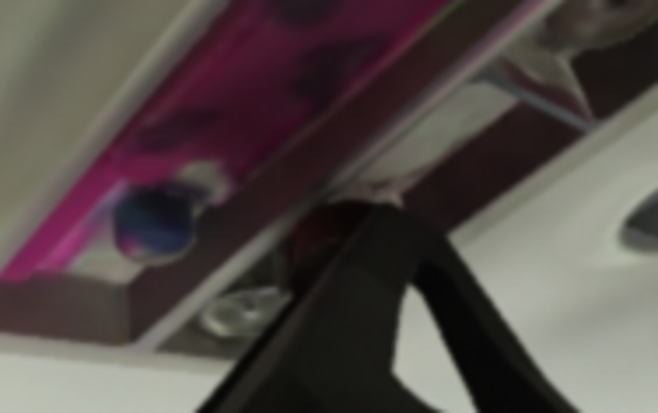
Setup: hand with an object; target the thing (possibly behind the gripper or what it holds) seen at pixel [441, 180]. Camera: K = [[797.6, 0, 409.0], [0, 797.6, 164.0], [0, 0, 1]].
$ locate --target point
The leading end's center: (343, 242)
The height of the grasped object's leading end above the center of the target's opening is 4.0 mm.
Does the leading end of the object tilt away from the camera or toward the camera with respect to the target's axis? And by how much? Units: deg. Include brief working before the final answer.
If it were straight, the object would be seen about 60° from end-on
It's seen about 48° from end-on
Its tail end leans 60 - 48 = 12° toward the camera, so its leading end points away from the camera
=> 12° away
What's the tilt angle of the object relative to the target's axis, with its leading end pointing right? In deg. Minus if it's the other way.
-2
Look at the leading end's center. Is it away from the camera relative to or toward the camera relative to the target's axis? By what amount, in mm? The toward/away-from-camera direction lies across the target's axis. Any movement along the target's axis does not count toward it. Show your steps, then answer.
Leading end at (343, 242), target at (441, 180)
Gap along the axis ≈ 4.0 mm
Pushed straight in, it lands at (340, 222)
Its miss has a component of 17.1 px away from the camera
Scale that way ≈ 3.02 px/mm
Offset = 17.1 / 3.02 = 5.7 mm
=> 5.7 mm away
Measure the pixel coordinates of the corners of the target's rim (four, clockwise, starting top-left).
(297, 226), (475, 75), (588, 132), (415, 257)
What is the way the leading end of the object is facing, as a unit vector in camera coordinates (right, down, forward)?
[-0.21, -0.66, 0.72]
